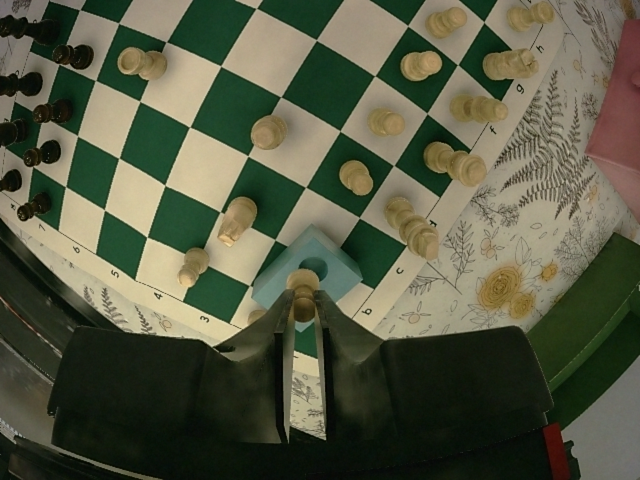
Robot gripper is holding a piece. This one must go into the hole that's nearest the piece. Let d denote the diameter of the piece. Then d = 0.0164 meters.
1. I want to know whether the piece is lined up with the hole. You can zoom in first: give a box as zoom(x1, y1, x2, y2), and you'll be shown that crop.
zoom(230, 230, 360, 360)
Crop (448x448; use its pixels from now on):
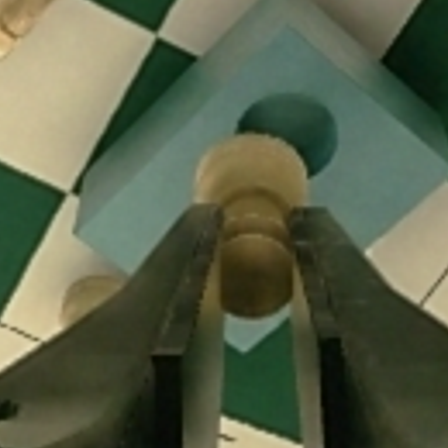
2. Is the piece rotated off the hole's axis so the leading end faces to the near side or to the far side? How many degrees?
1° to the far side
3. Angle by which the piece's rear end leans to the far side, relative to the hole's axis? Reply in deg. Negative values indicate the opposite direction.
-1
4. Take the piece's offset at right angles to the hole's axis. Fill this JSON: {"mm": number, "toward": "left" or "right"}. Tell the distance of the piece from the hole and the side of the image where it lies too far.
{"mm": 5.9, "toward": "left"}
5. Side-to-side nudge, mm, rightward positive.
5.9 mm
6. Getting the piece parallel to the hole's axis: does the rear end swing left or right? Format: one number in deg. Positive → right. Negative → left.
1
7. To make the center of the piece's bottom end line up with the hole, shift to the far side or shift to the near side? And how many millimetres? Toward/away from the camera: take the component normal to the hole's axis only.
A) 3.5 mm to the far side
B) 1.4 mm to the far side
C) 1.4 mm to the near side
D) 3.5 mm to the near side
A
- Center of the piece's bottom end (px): (251, 181)
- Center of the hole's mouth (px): (286, 139)
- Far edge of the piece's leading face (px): (255, 228)
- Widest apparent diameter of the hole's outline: 105 px
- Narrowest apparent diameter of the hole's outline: 91 px
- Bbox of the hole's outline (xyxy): [233, 92, 338, 184]
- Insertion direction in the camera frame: [-0.07, -0.41, 0.91]
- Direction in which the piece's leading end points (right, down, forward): [-0.06, -0.40, 0.92]
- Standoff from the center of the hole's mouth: 17.7 mm
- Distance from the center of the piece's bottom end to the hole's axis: 6.8 mm
